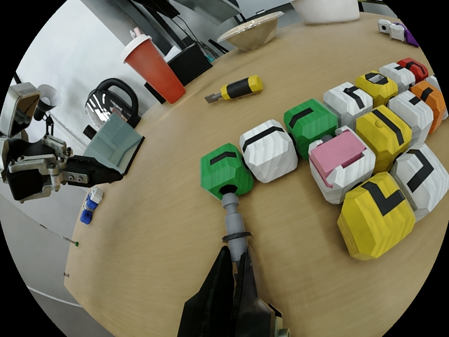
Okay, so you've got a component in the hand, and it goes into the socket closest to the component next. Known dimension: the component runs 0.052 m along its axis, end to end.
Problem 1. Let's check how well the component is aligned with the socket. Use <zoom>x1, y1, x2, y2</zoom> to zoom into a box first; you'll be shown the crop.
<zoom>190, 180, 290, 280</zoom>
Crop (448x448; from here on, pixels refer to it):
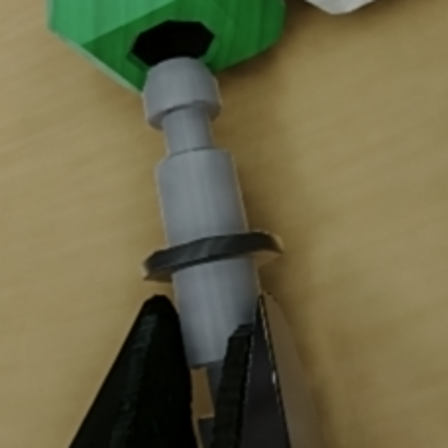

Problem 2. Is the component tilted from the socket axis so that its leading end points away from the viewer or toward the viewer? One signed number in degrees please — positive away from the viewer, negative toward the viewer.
-7

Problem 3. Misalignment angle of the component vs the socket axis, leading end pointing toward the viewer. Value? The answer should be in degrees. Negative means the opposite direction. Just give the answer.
7
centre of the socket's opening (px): [173, 47]
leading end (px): [176, 69]
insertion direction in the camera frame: [-0.14, -0.73, 0.66]
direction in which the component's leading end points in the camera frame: [-0.15, -0.81, 0.57]
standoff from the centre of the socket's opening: 3 mm
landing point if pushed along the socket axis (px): [172, 48]
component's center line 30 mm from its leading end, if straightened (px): [216, 285]
